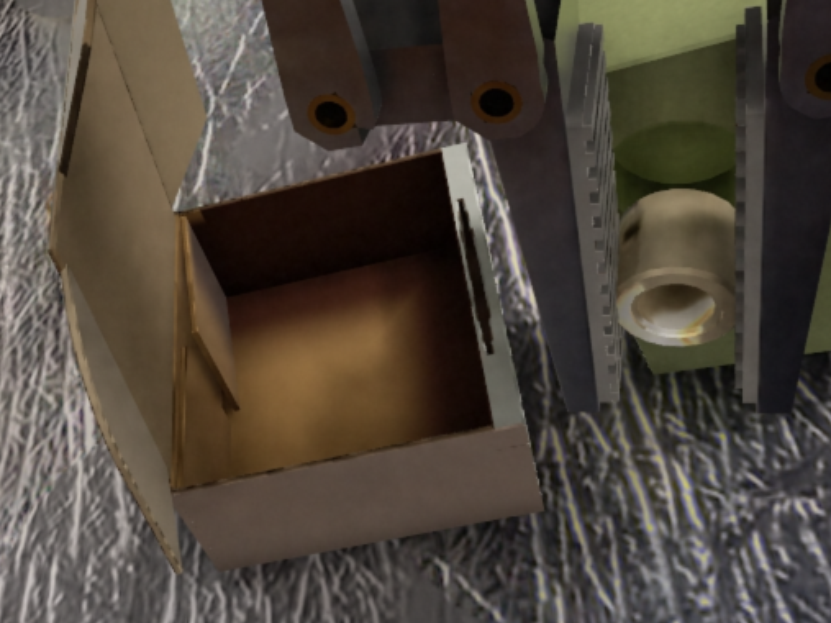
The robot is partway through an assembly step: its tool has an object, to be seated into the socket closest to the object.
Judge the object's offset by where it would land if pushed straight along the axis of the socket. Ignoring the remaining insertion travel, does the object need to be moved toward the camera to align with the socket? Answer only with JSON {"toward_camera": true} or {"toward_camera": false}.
{"toward_camera": true}
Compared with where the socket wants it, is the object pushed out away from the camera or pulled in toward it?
Pushed out
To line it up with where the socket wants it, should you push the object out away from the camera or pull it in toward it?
Pull in
